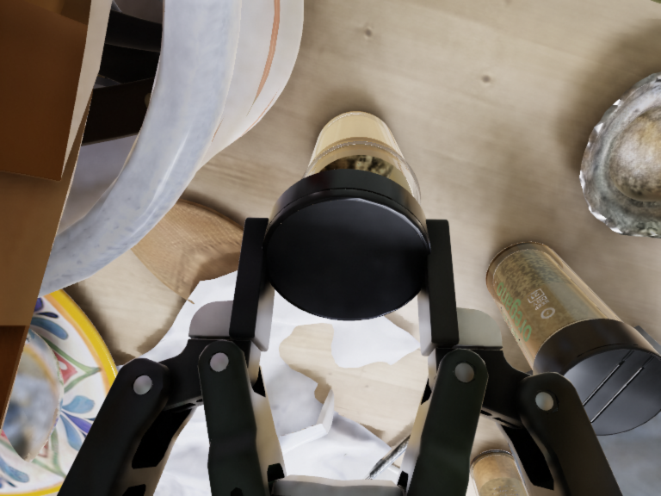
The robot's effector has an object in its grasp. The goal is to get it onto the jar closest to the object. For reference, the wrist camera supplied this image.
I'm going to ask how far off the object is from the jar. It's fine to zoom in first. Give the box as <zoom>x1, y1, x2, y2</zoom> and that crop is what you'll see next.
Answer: <zoom>240, 90, 500, 350</zoom>
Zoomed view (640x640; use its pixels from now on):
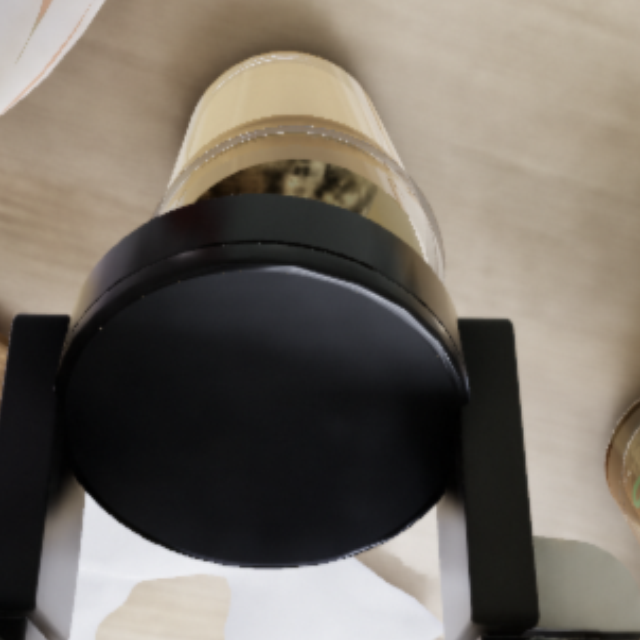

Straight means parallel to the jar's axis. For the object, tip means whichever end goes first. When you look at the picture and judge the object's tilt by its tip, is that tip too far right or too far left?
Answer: The tip is too far right.

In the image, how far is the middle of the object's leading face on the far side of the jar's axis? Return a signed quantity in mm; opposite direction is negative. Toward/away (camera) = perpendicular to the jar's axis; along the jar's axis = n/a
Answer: 0

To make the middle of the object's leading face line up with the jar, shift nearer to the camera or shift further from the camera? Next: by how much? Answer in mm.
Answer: 0 mm

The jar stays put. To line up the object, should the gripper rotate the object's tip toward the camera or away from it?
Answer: Rotate the tip 15° away from the camera.
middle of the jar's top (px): (292, 296)
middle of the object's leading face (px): (263, 366)
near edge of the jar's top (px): (290, 143)
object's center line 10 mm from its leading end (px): (260, 417)
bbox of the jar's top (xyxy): [142, 144, 445, 431]
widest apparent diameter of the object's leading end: 395 px
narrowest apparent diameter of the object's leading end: 309 px
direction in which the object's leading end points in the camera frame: [0.07, -0.65, 0.76]
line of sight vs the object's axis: 39 degrees
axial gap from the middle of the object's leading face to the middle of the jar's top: 27 mm
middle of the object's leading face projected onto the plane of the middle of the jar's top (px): (264, 295)
